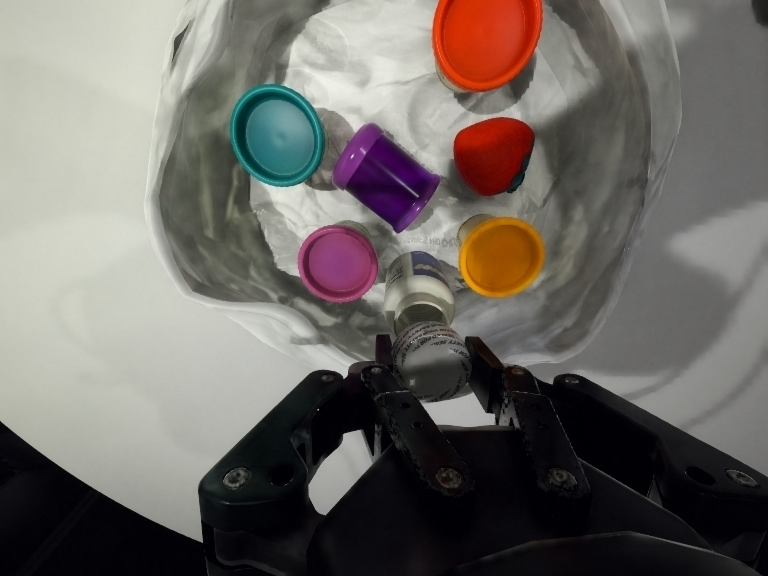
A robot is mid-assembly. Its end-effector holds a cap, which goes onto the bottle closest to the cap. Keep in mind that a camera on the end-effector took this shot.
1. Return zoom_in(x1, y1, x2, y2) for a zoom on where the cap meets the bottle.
zoom_in(340, 260, 470, 390)
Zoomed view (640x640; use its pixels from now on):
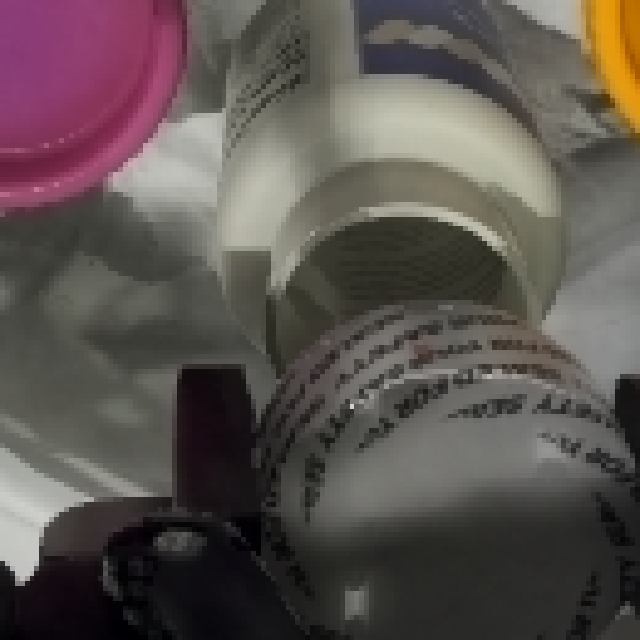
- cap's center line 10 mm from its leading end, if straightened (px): (433, 503)
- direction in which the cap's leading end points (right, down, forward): [-0.03, -0.37, 0.93]
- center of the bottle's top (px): (402, 330)
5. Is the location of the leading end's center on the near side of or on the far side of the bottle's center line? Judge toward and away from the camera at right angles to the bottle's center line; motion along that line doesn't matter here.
far side
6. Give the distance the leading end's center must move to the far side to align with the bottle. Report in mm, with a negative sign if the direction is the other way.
-4.8
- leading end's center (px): (425, 448)
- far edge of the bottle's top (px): (419, 447)
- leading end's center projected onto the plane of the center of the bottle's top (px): (413, 364)
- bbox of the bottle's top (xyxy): [262, 205, 541, 448]
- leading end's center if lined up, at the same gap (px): (413, 411)
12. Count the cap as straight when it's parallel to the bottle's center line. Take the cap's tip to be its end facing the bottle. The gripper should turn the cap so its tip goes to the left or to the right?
So the tip goes to the right.
